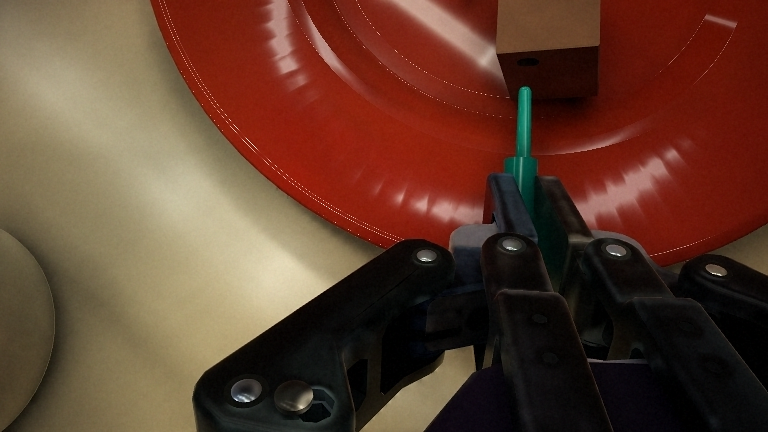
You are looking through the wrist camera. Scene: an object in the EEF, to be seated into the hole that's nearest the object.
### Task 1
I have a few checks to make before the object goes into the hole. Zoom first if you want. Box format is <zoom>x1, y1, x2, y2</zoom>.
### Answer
<zoom>410, 10, 620, 220</zoom>
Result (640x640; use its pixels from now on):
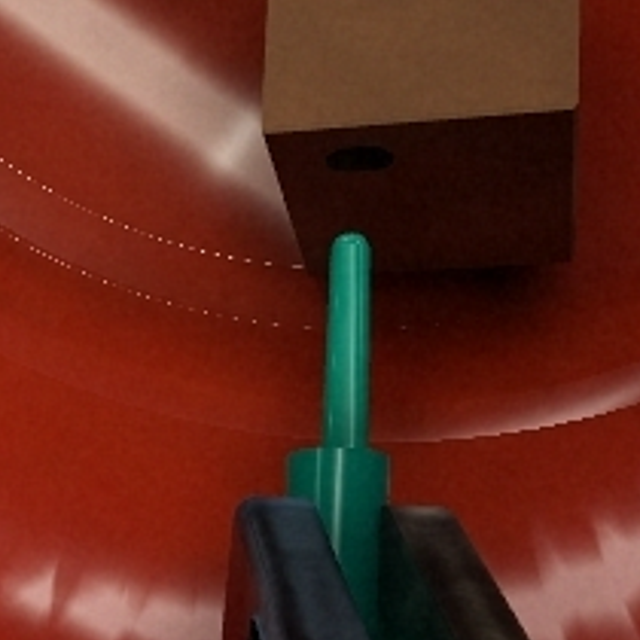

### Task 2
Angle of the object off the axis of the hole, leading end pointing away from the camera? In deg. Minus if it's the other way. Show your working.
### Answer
If it were straight, the object would be seen about 66° from end-on
It's seen about 71° from end-on
Its back end leans 71 - 66 = 5° further from the camera, so its leading end points nearer to the camera
Answer: -5

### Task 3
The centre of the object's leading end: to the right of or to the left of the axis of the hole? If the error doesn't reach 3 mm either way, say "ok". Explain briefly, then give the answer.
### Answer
Leading end at (350, 235), hole at (359, 159)
Gap along the axis ≈ 9.2 mm
Pushed straight in, it lands at (354, 148)
Its miss has a component of 5.6 px to the left
Scale that way ≈ 10.44 px/mm
Offset = 5.6 / 10.44 = 0.5 mm
Answer: ok

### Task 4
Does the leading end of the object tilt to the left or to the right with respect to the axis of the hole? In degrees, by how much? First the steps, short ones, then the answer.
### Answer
Leading end at (350, 235)
30 mm back along its center line: (341, 541)
If it were straight, that would be at (338, 534)
The difference has a component of 3.6 px to the right
At about 10.89 px/mm, that's 3.6 / 10.89 = 0.3 mm
Its back end leans asin(0.3 / 30) = 1° that way, so its leading end points to the left
Answer: 1° left

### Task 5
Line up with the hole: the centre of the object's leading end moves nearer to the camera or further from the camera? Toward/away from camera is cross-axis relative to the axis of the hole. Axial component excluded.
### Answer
Further

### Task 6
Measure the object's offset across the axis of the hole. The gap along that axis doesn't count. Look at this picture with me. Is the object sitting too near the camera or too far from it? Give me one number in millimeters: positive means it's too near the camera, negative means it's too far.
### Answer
+2.3 mm

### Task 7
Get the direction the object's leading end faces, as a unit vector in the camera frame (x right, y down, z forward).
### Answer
[0.05, -0.99, 0.11]

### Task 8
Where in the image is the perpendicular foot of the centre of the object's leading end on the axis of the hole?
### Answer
(356, 245)
